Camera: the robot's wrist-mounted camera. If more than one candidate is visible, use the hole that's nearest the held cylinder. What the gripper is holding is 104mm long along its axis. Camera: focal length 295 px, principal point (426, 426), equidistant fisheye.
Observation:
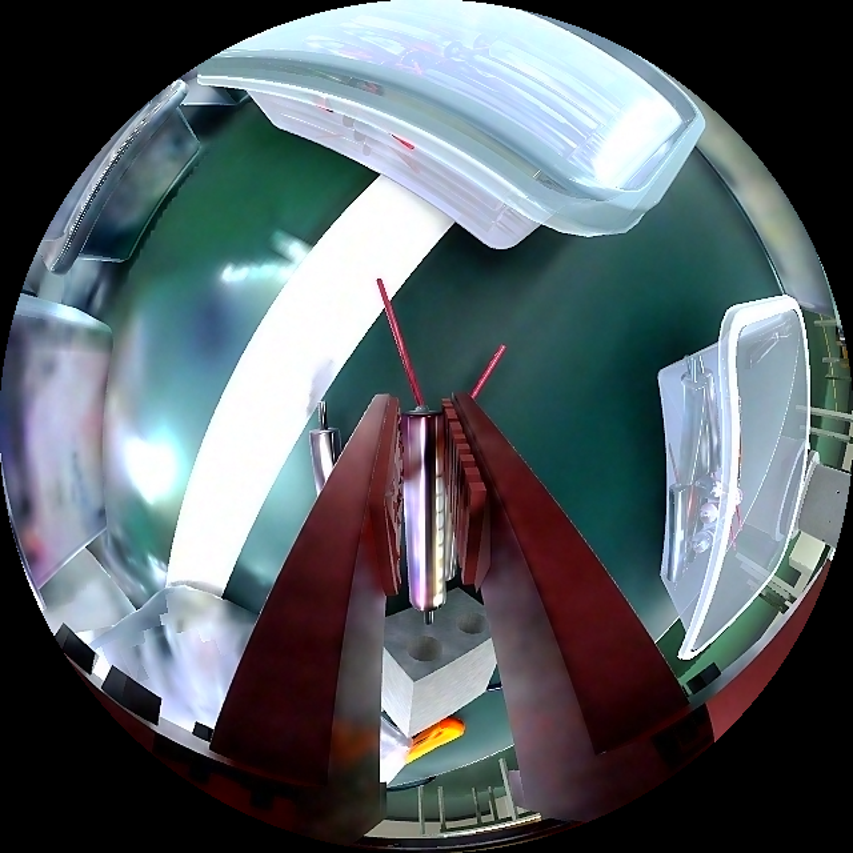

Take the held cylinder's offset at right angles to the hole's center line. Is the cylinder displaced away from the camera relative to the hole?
Yes
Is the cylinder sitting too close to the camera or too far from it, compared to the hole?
Too far
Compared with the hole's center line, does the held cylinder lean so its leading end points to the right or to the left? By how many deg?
right, 6°
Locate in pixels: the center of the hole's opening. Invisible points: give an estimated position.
(424, 648)
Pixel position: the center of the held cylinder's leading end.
(428, 622)
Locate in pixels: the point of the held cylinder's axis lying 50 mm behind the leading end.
(423, 488)
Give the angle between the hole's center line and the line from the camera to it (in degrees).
38°
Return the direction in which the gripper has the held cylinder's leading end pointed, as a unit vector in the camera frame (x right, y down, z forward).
[0.03, 0.99, 0.14]
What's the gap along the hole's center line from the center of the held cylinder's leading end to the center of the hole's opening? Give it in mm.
12.1 mm
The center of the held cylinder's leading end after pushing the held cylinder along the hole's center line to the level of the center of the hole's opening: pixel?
(425, 643)
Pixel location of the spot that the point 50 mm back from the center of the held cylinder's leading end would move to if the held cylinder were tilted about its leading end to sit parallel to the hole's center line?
(443, 489)
